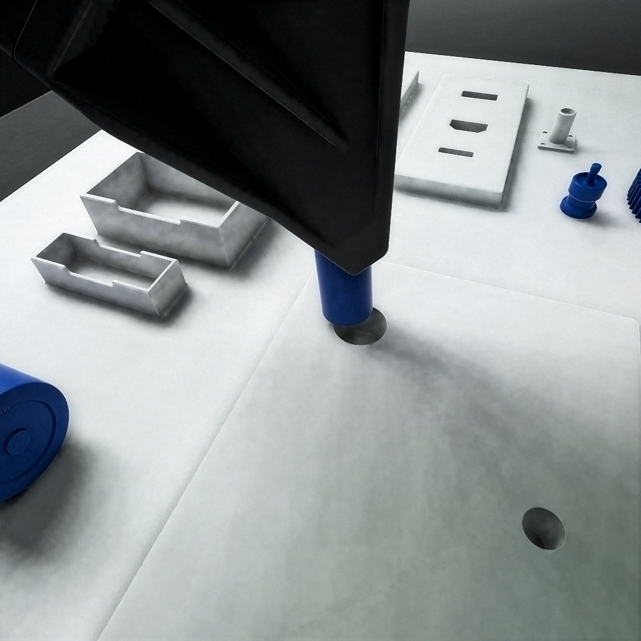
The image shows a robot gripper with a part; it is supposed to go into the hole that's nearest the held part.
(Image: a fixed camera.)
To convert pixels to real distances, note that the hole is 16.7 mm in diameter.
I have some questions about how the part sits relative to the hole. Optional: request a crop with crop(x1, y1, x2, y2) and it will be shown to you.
crop(300, 240, 440, 380)
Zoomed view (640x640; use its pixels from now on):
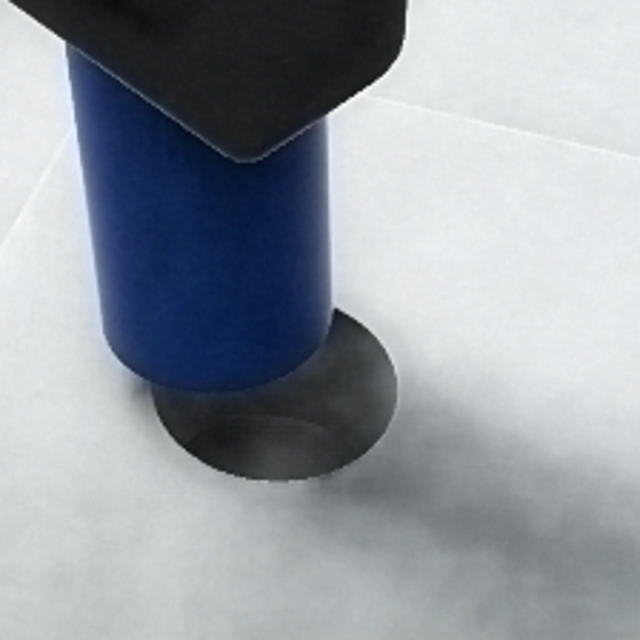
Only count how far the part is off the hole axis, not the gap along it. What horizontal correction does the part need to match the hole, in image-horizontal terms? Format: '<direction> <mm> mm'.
right 4 mm
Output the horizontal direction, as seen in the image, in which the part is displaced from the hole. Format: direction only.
left
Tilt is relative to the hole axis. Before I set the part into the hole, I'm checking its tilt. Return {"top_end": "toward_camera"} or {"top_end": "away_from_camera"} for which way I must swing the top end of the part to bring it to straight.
{"top_end": "toward_camera"}
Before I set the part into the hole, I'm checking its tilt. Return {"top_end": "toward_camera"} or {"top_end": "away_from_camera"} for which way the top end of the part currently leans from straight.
{"top_end": "away_from_camera"}
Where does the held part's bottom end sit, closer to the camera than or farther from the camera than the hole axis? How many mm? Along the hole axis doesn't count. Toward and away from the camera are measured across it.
Farther, 3 mm
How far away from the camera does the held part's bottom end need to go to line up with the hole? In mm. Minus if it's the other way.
-3
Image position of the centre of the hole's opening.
(274, 383)
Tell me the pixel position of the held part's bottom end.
(217, 315)
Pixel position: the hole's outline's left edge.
(152, 380)
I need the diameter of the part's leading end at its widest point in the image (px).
231 px
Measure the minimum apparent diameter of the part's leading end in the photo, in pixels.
159 px
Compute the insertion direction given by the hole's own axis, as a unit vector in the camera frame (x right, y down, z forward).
[0.04, 0.65, 0.76]
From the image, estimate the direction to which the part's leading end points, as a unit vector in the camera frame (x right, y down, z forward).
[0.10, 0.71, 0.70]
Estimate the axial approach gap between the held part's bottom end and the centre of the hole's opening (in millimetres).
3 mm
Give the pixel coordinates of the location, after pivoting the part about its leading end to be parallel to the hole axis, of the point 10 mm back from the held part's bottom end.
(218, 213)
